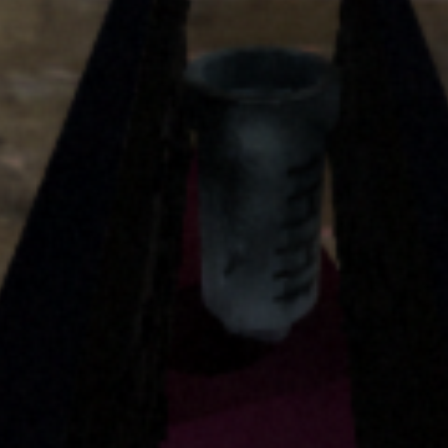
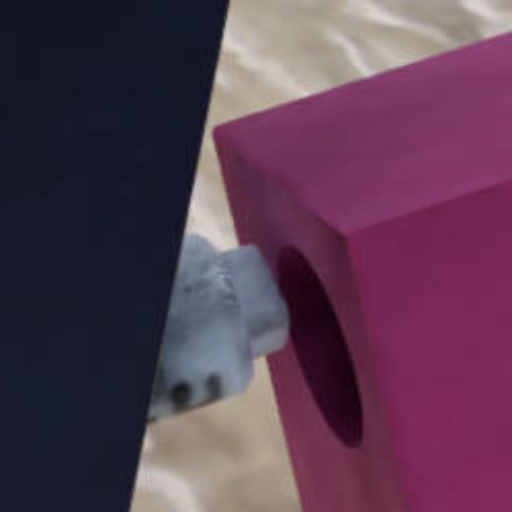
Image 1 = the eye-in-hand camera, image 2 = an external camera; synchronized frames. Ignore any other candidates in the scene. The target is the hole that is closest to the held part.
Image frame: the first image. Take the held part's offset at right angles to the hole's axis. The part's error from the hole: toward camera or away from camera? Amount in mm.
Toward camera, 2.2 mm.
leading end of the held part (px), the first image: (260, 323)
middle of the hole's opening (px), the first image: (214, 323)
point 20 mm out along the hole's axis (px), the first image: (210, 183)
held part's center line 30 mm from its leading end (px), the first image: (261, 99)
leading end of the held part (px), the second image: (273, 294)
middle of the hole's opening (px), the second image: (319, 346)
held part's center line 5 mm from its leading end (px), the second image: (216, 312)
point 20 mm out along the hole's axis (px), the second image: (86, 424)
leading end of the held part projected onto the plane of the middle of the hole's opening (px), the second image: (290, 288)
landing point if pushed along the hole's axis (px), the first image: (260, 333)
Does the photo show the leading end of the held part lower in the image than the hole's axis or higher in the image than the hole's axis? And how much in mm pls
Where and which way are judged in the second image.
higher, 5.2 mm
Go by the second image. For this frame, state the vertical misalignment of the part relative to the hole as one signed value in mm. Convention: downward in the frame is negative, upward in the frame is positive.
+5.2 mm
